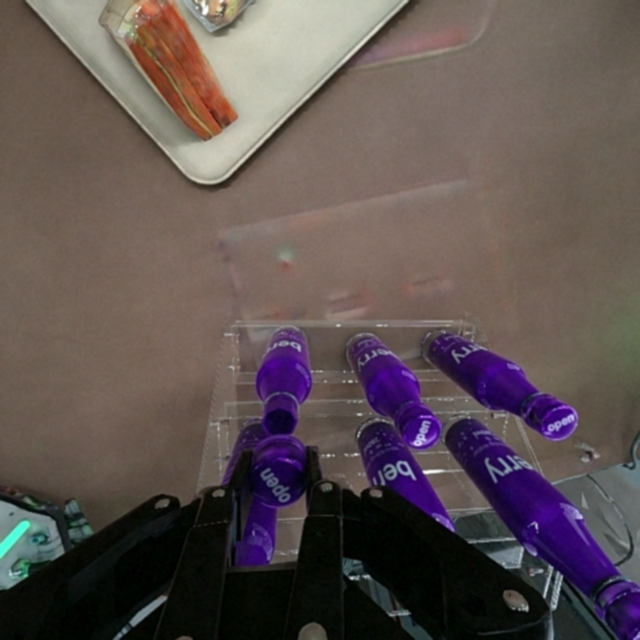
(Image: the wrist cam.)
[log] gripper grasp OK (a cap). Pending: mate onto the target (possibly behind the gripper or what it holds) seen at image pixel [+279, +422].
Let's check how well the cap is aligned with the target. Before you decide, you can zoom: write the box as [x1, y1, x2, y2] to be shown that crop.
[200, 380, 340, 520]
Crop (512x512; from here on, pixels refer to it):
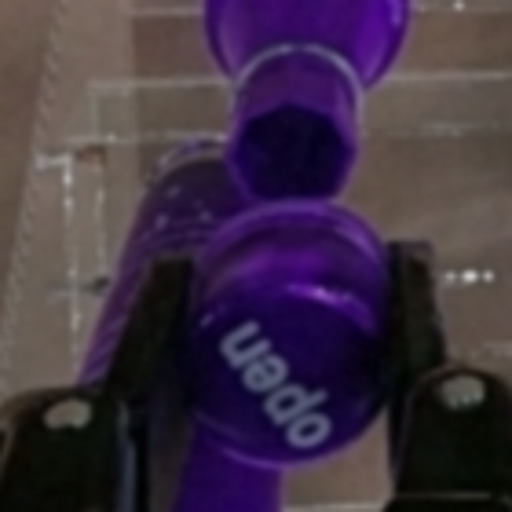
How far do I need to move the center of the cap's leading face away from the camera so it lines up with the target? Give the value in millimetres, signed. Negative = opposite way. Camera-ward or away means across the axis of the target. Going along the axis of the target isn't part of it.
4.1
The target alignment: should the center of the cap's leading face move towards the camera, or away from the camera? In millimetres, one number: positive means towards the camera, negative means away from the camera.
-4.1
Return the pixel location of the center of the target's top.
(291, 155)
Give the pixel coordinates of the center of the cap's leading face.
(294, 290)
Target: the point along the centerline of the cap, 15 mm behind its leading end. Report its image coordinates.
(286, 367)
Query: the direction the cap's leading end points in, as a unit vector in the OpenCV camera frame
[-0.07, -0.19, 0.98]
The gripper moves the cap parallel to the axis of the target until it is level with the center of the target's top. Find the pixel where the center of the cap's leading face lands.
(307, 136)
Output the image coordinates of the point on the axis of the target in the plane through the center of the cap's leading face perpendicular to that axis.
(274, 314)
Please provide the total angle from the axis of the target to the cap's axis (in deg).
2°
